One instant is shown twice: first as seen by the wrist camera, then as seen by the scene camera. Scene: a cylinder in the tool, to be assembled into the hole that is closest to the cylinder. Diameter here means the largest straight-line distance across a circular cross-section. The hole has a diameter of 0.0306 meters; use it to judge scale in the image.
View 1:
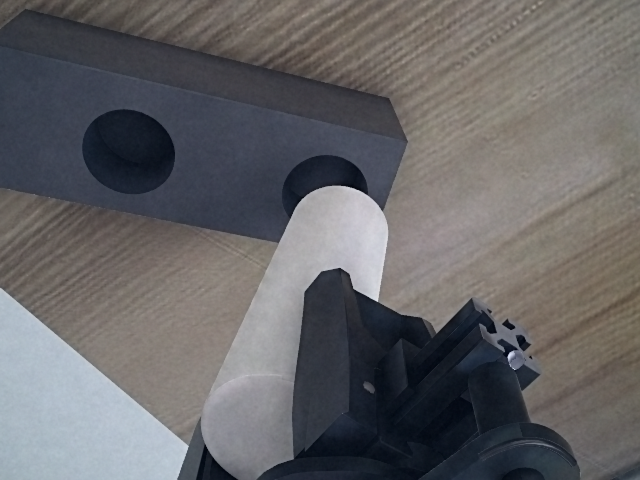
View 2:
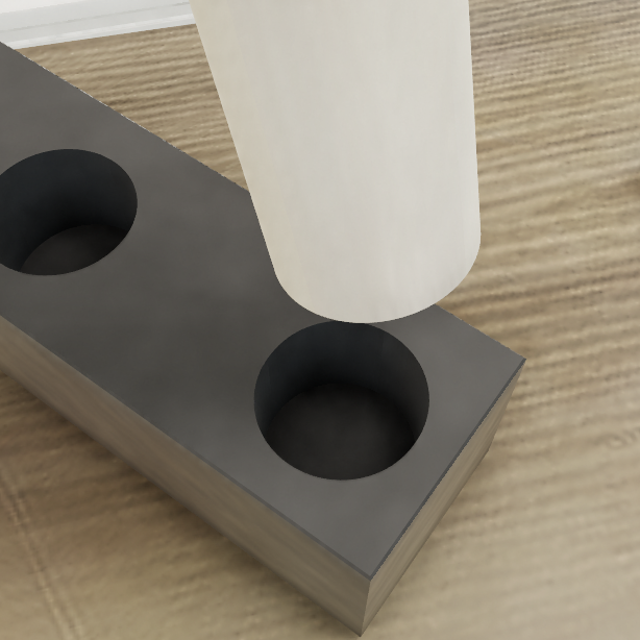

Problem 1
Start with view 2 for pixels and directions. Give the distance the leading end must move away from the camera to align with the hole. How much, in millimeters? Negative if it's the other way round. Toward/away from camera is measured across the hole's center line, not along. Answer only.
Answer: -6

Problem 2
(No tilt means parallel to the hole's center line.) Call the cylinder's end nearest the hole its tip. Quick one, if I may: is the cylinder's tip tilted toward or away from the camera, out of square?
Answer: Toward

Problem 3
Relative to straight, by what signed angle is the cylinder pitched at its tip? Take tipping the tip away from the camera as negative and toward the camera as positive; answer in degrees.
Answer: +7°
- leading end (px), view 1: (339, 230)
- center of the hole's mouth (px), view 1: (324, 195)
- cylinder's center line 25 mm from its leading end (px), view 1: (326, 271)
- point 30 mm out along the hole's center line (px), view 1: (331, 239)
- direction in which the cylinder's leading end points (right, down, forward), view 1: [0.16, -0.45, 0.88]
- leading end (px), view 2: (375, 240)
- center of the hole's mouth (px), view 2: (341, 396)
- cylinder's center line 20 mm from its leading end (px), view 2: (352, 130)
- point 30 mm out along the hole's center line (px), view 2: (345, 306)
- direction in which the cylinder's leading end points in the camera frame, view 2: [0.16, 0.60, 0.78]
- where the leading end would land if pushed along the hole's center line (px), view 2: (364, 364)
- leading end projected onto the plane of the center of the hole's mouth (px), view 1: (329, 176)
